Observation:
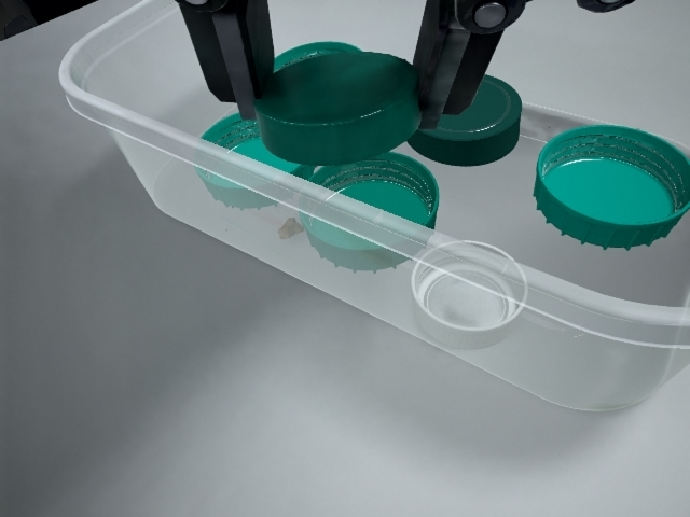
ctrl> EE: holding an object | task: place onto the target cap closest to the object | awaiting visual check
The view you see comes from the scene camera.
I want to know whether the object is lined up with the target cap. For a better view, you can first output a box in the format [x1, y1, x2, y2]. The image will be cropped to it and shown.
[200, 40, 510, 350]
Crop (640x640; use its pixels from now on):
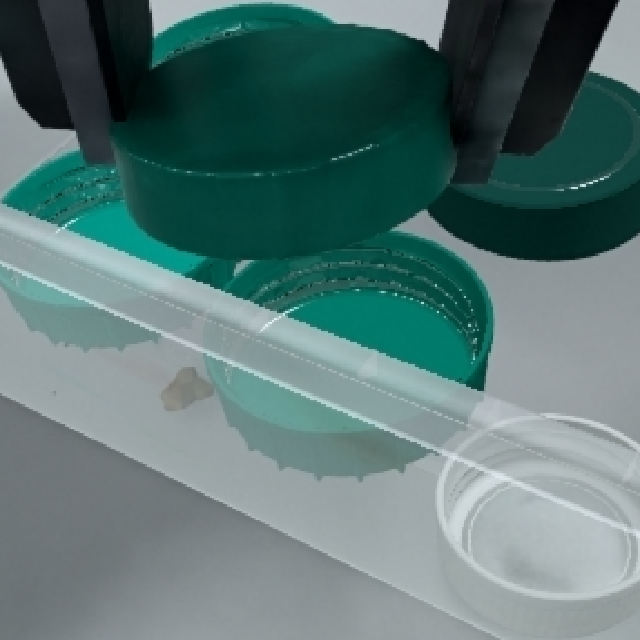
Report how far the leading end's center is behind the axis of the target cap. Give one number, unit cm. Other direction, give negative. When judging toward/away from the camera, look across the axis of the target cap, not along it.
+0.36
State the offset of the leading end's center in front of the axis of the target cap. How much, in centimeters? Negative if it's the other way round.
-0.36
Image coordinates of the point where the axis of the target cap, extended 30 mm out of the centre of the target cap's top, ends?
(323, 134)
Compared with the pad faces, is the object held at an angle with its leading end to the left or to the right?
Right
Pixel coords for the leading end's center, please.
(289, 169)
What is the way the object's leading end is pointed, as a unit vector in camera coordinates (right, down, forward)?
[0.13, 0.73, 0.67]
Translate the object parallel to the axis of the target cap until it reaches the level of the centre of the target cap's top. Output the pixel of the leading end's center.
(309, 307)
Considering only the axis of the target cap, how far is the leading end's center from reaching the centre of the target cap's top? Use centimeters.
2.34 cm
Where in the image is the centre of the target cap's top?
(344, 320)
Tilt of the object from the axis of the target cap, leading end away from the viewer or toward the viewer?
Toward
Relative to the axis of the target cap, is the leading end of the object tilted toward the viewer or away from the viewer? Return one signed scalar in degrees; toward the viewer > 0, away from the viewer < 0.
+9
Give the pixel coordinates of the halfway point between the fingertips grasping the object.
(286, 117)
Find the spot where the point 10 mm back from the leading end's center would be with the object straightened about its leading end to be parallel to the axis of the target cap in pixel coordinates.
(278, 97)
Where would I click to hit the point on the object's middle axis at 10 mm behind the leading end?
(278, 91)
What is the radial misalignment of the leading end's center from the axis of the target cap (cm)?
0.58 cm
